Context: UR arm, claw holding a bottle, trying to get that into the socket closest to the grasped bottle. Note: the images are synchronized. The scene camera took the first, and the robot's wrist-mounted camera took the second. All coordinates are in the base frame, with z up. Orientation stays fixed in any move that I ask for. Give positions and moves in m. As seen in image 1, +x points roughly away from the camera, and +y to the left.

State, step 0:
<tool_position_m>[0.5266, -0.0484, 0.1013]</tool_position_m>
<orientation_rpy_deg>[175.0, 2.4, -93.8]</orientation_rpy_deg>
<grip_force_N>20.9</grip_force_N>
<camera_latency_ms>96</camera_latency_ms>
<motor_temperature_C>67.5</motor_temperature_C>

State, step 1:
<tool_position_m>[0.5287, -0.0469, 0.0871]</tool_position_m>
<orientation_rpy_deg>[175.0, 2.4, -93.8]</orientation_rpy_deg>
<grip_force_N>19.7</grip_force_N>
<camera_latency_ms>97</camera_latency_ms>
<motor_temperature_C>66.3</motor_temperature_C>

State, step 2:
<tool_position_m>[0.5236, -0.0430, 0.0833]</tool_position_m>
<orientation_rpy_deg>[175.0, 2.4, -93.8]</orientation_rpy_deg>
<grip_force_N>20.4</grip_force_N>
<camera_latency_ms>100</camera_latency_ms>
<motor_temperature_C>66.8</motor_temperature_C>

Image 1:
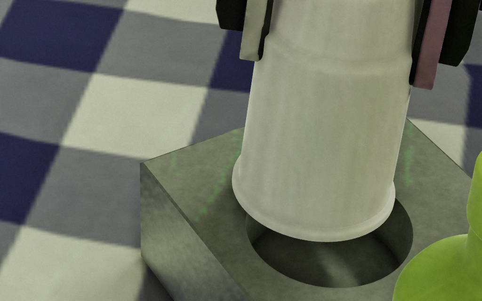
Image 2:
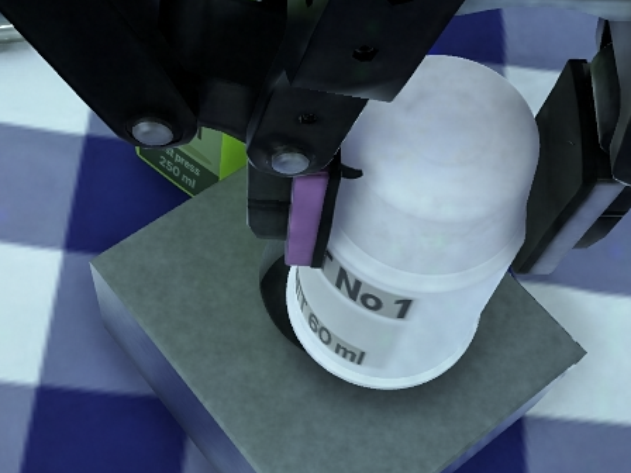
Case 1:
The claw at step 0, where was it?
[0.5266, -0.0484, 0.1013]

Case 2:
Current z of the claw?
0.0833 m

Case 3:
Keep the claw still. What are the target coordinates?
[0.5236, -0.0430, 0.0833]

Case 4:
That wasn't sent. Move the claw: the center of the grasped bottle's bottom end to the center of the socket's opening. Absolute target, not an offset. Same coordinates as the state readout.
[0.5157, -0.0482, 0.0773]
